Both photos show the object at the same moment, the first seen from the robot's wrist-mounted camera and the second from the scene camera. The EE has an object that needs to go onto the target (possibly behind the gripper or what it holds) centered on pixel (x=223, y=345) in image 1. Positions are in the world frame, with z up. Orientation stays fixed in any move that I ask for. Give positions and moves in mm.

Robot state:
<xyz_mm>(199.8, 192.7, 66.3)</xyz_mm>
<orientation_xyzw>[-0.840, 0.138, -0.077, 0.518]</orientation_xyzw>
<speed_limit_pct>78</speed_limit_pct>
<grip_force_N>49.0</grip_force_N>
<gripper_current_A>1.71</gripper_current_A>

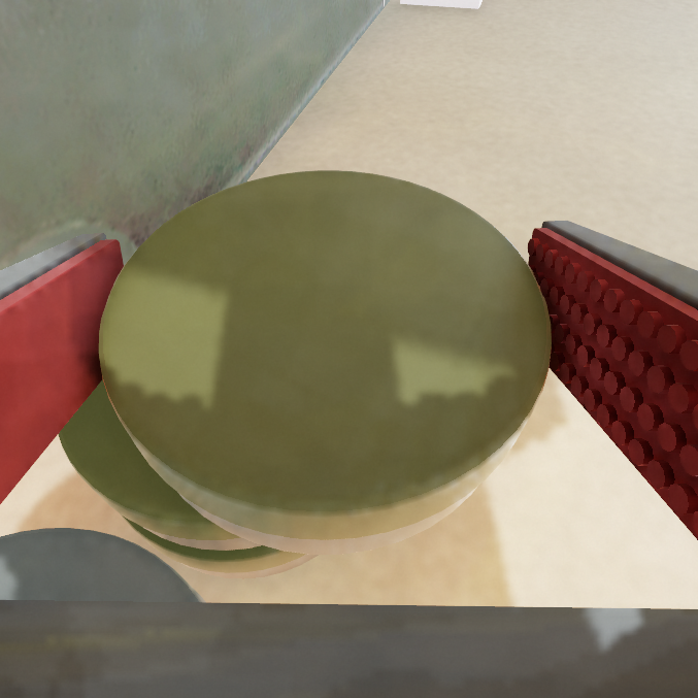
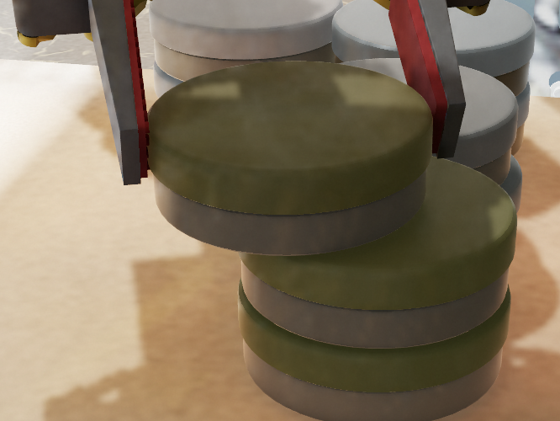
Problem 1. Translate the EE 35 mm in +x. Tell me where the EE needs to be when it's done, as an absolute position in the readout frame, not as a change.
(234.8, 192.7, 66.3)
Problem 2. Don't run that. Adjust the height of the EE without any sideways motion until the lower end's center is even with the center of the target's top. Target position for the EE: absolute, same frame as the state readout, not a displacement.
(199.8, 192.7, 65.0)
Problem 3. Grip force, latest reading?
49.0 N
